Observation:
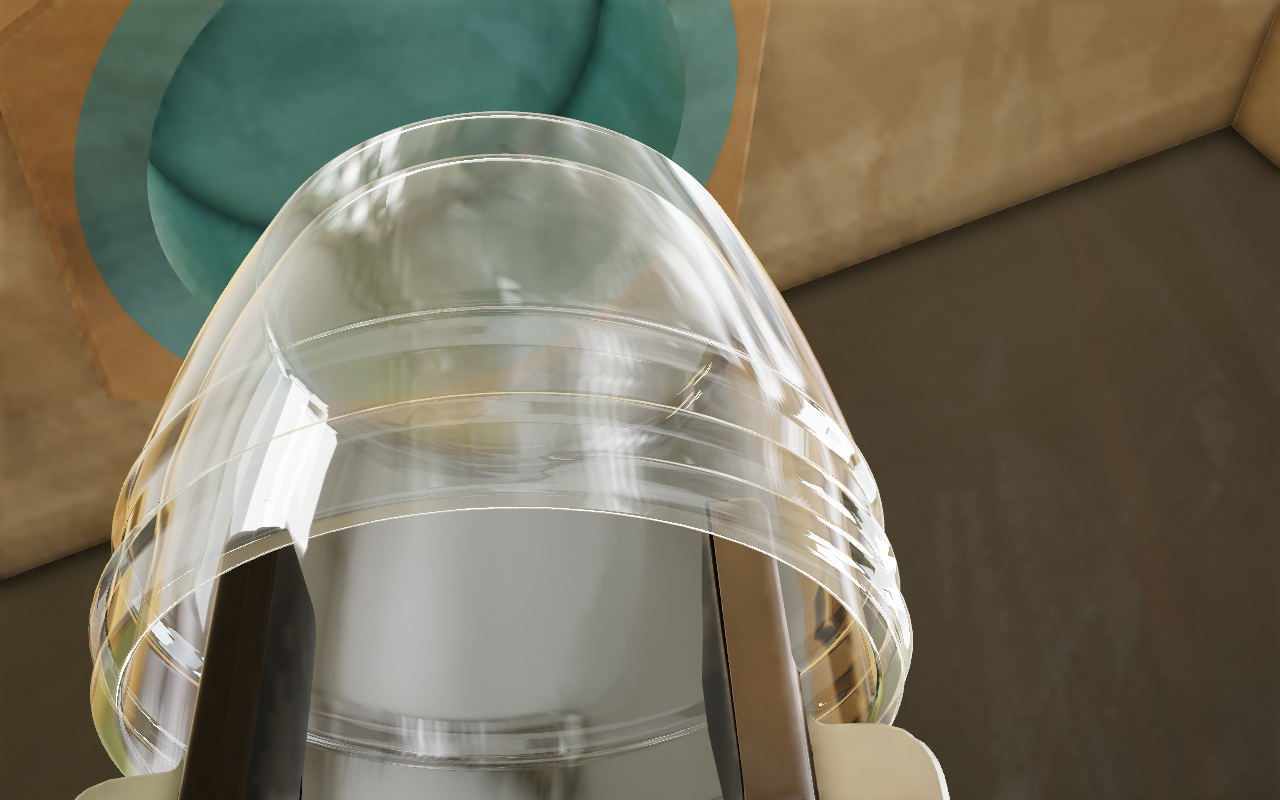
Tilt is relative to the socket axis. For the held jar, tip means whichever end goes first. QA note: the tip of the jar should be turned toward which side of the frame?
Left
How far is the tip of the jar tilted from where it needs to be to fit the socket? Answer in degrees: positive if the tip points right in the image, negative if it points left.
+20°
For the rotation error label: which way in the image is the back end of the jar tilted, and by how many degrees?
Left, 20°
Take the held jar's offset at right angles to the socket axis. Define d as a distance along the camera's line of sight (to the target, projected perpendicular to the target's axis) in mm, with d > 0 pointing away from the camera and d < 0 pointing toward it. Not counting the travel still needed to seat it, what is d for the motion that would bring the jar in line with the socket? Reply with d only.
-1.9
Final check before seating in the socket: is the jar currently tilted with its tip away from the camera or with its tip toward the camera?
It is tilted with its tip 8° away from the camera.
